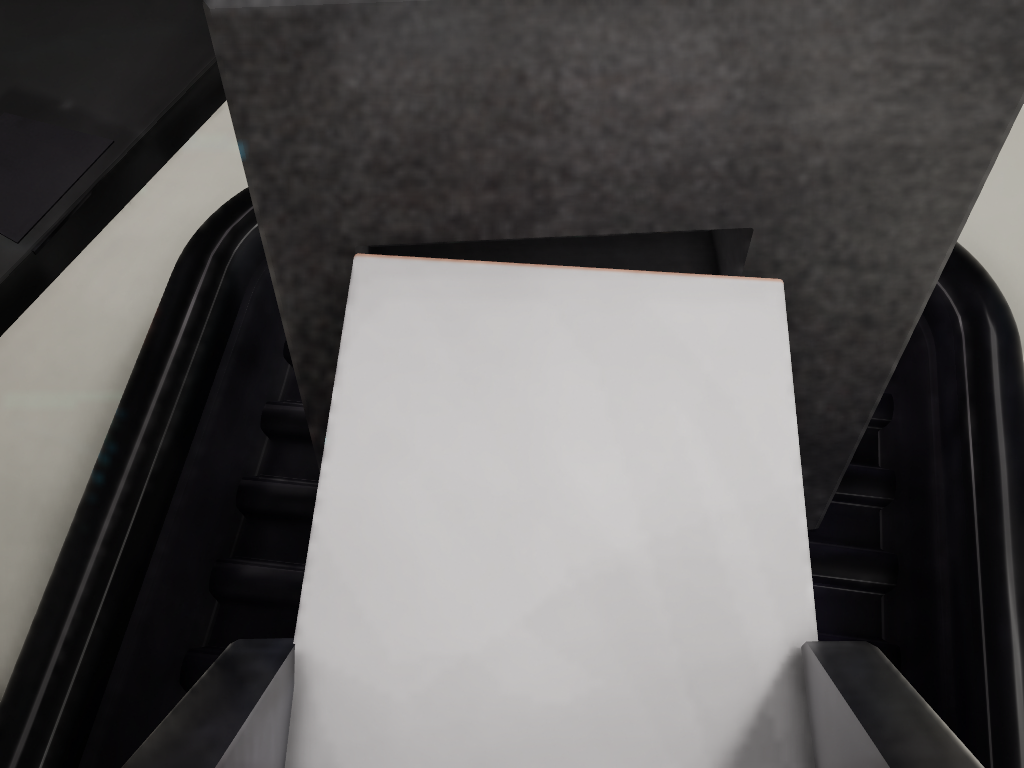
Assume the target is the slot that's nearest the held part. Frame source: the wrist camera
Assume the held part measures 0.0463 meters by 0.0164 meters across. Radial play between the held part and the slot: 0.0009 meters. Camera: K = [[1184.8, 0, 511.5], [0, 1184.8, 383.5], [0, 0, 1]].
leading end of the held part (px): [563, 309]
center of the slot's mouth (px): [553, 284]
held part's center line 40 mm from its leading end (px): [553, 648]
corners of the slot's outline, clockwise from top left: [354, 246], [754, 227], [730, 318], [368, 336]
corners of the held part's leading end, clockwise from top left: [354, 251], [784, 277], [752, 362], [364, 339]
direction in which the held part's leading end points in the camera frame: [0.05, -0.84, 0.55]
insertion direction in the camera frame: [-0.07, -0.83, 0.56]
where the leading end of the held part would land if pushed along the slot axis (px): [554, 230]
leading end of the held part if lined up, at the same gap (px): [561, 361]

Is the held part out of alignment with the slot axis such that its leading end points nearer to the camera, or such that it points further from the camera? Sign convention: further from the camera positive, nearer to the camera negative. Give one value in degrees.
-0.2

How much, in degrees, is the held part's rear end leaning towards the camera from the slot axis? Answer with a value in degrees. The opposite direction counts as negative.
-0.2

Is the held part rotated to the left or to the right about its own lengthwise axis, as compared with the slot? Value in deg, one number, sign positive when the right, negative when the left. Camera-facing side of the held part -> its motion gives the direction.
1.5

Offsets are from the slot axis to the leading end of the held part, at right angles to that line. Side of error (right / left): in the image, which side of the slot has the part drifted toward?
Right

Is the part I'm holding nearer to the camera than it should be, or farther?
It's nearer than it should be.

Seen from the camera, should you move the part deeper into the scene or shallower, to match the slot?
Deeper

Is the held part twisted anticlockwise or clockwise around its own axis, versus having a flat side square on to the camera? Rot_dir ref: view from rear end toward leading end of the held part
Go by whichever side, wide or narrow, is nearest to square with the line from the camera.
clockwise

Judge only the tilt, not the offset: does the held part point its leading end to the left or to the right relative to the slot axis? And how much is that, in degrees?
right, 6.8°
